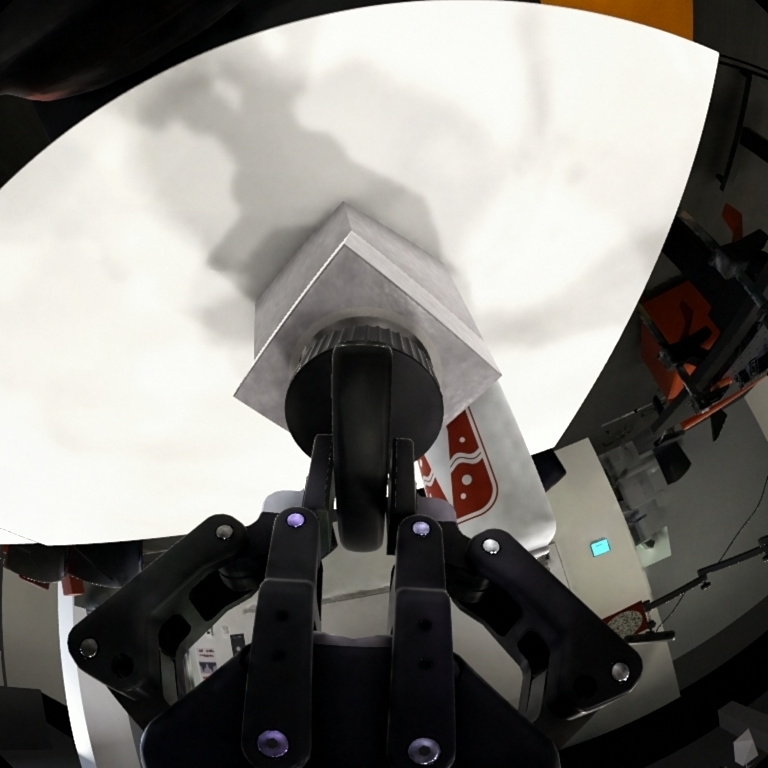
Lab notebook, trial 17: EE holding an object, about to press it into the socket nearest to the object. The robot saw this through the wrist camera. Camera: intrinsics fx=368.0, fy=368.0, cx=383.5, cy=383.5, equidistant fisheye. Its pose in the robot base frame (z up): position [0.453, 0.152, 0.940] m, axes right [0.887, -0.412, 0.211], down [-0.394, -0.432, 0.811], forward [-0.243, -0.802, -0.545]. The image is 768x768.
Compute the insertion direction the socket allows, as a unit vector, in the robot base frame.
[0.00, -0.45, -0.89]
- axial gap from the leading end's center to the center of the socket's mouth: 18.9 mm
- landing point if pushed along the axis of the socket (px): [366, 372]
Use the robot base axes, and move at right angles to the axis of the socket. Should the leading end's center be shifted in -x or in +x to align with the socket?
-x
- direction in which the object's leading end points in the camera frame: [-0.02, -0.48, 0.88]
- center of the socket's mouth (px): [365, 380]
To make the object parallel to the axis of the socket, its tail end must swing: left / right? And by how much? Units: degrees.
left, 1 degree
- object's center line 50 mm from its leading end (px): [361, 461]
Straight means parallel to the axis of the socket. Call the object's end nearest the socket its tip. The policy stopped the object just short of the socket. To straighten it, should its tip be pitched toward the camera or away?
Its tip should be pitched toward the camera.
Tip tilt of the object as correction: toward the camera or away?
As correction, the tip should be tilted 3° toward the camera.
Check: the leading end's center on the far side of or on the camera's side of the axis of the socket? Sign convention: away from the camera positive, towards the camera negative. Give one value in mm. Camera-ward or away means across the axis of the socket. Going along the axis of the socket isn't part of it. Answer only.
-5.0
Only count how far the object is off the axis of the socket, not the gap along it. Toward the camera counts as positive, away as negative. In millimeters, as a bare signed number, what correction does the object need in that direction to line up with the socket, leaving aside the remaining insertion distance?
-5.0
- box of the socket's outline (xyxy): [297, 316, 433, 433]
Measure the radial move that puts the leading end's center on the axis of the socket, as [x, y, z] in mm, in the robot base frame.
[-3.0, -3.6, 1.8]
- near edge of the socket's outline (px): [370, 316]
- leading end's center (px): [365, 392]
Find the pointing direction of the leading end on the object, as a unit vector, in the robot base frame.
[-0.04, -0.48, -0.87]
